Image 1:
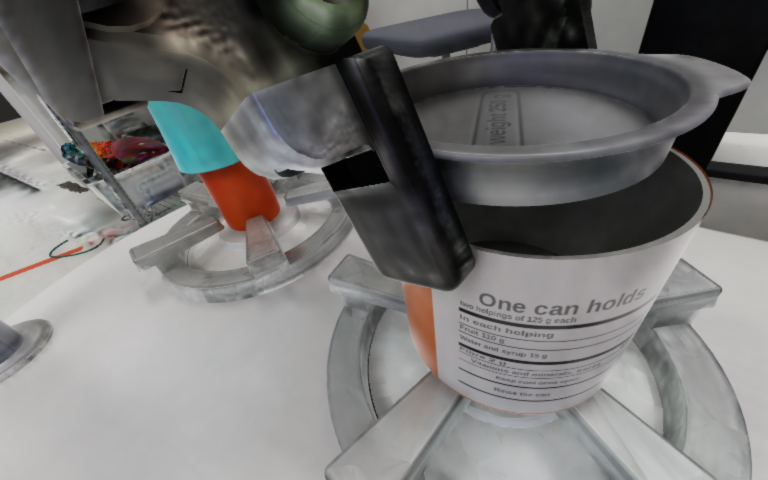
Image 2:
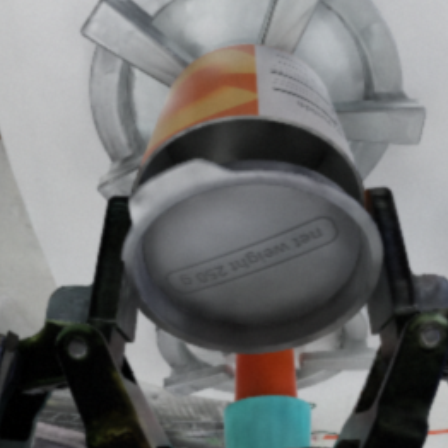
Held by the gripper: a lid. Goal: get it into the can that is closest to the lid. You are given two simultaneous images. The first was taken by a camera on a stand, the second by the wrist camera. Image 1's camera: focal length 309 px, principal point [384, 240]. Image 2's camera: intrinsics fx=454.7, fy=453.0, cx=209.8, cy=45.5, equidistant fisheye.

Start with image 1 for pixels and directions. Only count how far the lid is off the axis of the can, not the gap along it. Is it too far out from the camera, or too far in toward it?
Too far out from the camera, 1.4 mm.
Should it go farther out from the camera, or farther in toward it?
Farther in toward the camera, 1.4 mm.
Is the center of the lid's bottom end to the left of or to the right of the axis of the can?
Left
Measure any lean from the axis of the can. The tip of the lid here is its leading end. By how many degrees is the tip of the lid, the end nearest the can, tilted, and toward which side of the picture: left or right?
1.8° to the left
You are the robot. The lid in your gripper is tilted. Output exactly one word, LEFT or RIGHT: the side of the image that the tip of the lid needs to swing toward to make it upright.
RIGHT
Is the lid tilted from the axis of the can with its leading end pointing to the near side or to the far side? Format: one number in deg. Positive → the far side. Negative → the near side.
1.5
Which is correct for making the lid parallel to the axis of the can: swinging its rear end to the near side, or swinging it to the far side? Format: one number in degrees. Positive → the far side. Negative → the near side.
1.5
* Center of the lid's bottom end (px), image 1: [498, 129]
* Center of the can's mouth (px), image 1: [523, 167]
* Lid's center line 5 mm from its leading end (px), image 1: [500, 107]
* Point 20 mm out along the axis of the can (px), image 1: [536, 72]
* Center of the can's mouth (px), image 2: [247, 218]
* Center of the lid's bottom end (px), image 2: [252, 255]
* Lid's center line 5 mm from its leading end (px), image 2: [252, 268]
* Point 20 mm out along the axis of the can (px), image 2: [247, 271]
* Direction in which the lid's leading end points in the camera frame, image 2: [0.06, -0.27, 0.96]
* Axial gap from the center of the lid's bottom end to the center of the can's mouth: 8.4 mm
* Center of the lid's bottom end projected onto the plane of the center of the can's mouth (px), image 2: [252, 235]
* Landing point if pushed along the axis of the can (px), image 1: [495, 164]
